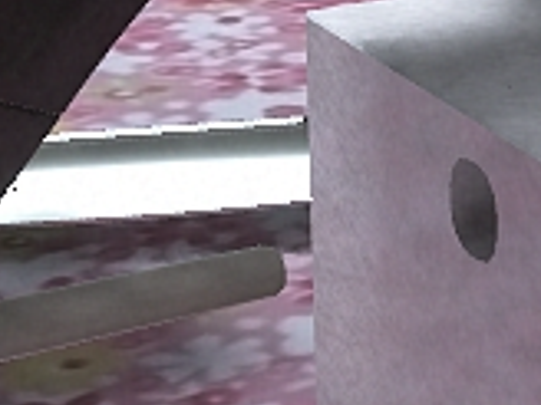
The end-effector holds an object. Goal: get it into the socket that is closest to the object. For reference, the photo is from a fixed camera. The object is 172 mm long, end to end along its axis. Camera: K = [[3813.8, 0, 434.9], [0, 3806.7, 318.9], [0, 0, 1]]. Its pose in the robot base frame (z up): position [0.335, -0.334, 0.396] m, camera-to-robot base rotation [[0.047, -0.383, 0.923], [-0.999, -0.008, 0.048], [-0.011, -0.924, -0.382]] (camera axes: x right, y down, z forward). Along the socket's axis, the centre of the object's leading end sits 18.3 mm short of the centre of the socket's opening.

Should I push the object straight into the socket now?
Not yet. Tilt the object's back end 2.8° to the far side, pivoting on its leading end. Shift the object 2 mm toward the top of the picture and 3 mm to the near side. Then push it straight in.
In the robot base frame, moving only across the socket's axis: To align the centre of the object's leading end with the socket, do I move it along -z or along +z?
+z
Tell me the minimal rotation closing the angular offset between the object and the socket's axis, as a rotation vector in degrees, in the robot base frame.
[0, 0, -3]
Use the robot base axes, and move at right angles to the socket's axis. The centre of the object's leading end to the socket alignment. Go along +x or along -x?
-x
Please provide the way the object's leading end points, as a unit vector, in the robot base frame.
[0.54, -0.84, 0.00]
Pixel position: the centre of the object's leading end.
[276, 268]
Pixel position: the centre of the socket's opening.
[473, 210]
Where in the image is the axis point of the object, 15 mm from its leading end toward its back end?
[121, 303]
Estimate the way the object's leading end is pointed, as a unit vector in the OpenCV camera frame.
[0.87, -0.20, 0.46]
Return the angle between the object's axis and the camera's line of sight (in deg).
64.9
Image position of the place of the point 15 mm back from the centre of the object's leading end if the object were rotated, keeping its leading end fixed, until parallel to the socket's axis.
[117, 299]
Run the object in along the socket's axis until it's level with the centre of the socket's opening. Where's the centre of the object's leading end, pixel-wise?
[461, 232]
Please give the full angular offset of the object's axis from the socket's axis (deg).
3.1
